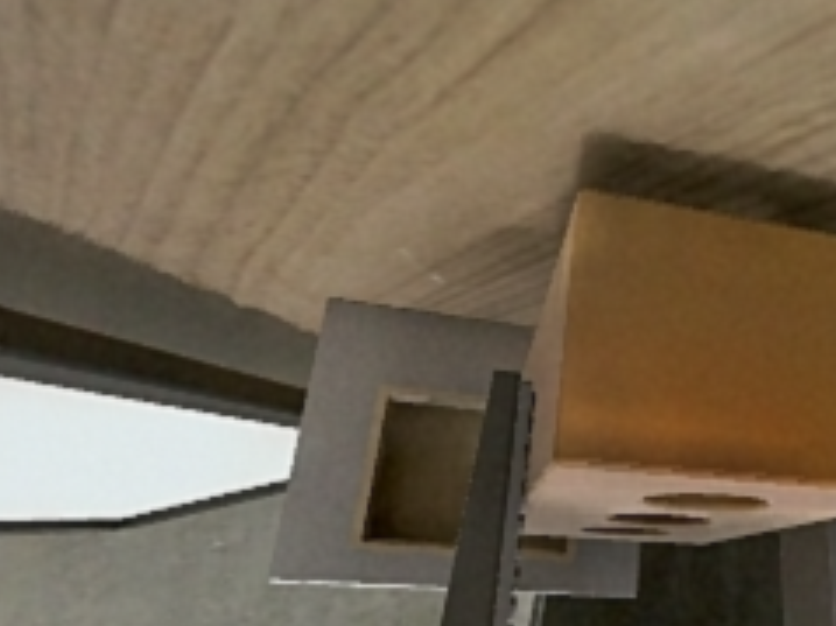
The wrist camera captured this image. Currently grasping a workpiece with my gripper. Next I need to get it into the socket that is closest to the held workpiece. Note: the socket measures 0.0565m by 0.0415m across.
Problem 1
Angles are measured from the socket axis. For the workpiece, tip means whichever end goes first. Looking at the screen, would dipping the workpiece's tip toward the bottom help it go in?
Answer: No
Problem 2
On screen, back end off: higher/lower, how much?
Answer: Higher, 7°
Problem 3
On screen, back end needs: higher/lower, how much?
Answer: Lower, 7°
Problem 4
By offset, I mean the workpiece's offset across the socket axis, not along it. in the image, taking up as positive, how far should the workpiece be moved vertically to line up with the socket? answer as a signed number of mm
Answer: -2.0 mm
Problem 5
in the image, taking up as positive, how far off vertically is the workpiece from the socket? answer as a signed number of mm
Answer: +2.0 mm
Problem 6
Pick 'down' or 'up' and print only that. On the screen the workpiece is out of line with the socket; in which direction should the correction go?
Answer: down
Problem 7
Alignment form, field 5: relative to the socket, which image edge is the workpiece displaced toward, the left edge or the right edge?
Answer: Right edge
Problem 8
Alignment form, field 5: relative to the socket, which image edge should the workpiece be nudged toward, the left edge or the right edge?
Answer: Left edge
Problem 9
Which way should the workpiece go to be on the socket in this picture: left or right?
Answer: left
